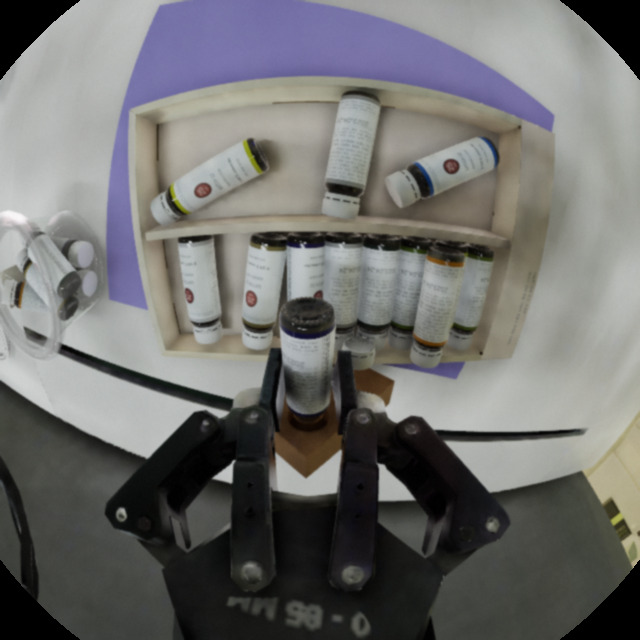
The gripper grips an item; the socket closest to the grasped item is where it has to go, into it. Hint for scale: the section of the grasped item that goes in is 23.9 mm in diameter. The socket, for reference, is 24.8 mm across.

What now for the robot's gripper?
Tilt the item's rear end 7.7° away from the camera, pivoting on its leading end. Move the item 0.6 mm away from the camera. Then guide it straight in.

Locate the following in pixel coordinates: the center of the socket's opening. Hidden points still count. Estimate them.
(308, 416)

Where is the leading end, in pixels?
(308, 411)

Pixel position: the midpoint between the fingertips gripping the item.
(308, 362)

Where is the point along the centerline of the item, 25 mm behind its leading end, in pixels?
(308, 383)

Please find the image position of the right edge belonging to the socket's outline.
(329, 416)

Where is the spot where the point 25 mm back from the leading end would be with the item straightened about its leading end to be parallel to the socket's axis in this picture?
(308, 378)

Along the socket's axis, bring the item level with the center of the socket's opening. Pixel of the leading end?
(308, 416)

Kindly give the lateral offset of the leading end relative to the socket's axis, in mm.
0.6 mm
